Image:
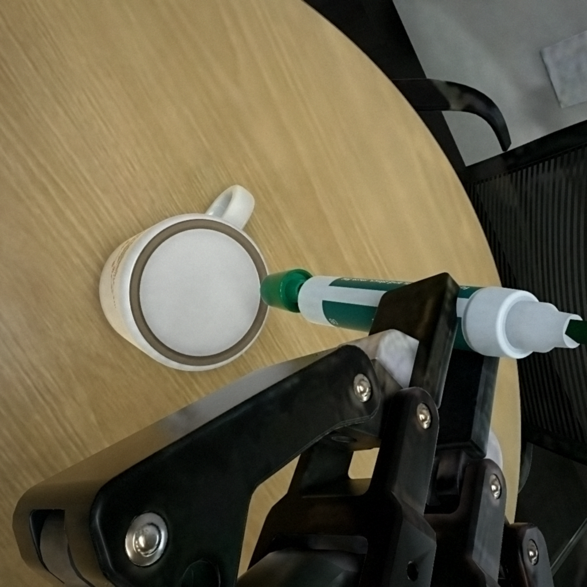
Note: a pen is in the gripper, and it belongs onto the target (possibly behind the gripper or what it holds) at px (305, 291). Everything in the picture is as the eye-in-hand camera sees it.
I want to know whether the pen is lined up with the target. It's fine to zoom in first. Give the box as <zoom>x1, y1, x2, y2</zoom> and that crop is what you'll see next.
<zoom>230, 220, 390, 380</zoom>
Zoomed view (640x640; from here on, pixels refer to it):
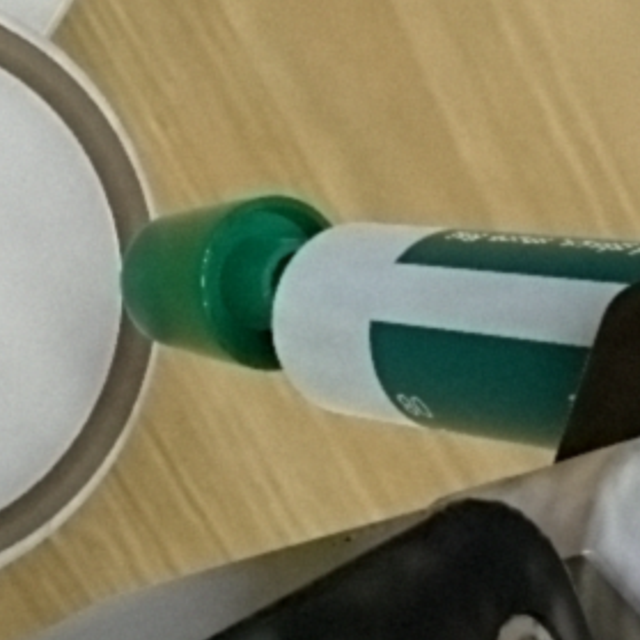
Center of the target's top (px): [301, 284]
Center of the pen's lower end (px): [353, 318]
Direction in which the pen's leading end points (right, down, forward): [-0.47, -0.05, 0.88]
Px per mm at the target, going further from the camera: 8.2
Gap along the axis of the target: 21 mm
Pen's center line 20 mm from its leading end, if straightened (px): [473, 325]
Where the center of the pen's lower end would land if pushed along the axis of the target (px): [245, 311]
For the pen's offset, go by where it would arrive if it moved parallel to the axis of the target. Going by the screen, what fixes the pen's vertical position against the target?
Bring it higher
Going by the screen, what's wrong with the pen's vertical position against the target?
It's low
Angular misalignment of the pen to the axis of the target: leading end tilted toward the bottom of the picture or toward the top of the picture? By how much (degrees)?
Up, 2°
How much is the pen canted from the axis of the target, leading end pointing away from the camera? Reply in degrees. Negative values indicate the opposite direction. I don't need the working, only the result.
1
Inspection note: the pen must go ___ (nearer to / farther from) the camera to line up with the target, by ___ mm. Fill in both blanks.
Farther from, 7 mm
